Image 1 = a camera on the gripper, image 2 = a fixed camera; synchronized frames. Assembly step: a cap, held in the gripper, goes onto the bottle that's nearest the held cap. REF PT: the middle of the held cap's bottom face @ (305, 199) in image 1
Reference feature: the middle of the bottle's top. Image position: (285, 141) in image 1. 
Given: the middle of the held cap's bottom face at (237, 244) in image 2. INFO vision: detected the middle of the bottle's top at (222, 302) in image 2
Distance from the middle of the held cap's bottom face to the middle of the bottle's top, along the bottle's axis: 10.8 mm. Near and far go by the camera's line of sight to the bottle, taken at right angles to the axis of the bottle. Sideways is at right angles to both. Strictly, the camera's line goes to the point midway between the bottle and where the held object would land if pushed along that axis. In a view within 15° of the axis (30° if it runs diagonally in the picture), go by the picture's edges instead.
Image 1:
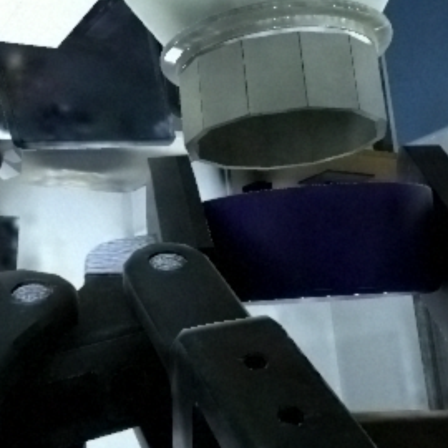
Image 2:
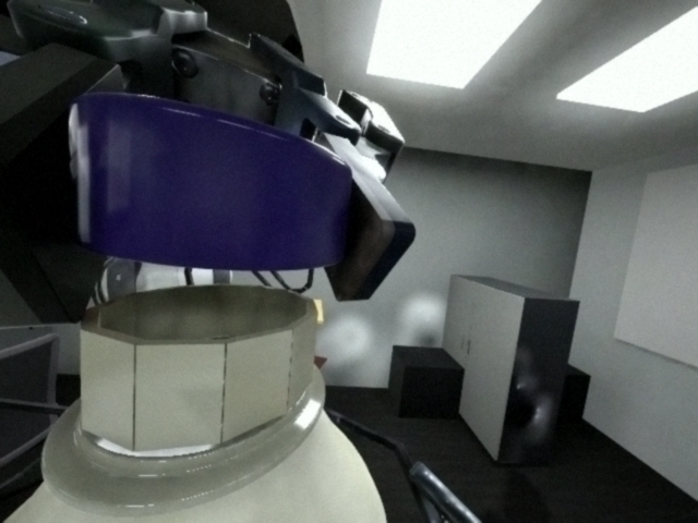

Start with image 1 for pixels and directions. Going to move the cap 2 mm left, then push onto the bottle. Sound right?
Not yet. Swing the cap's tail end 6° toward the camera, pivoting on its leading end. Then make that move, and guide it straight on.
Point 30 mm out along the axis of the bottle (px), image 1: (305, 314)
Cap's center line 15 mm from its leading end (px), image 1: (313, 288)
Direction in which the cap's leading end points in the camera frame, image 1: [-0.05, -0.98, 0.19]
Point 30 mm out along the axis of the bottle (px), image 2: (231, 133)
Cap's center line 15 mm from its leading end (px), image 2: (241, 161)
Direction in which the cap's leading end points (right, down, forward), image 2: [-0.14, 0.97, 0.19]
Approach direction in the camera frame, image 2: [-0.10, 0.99, 0.09]
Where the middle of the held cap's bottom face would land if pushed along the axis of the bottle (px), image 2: (234, 300)
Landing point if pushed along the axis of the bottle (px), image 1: (298, 139)
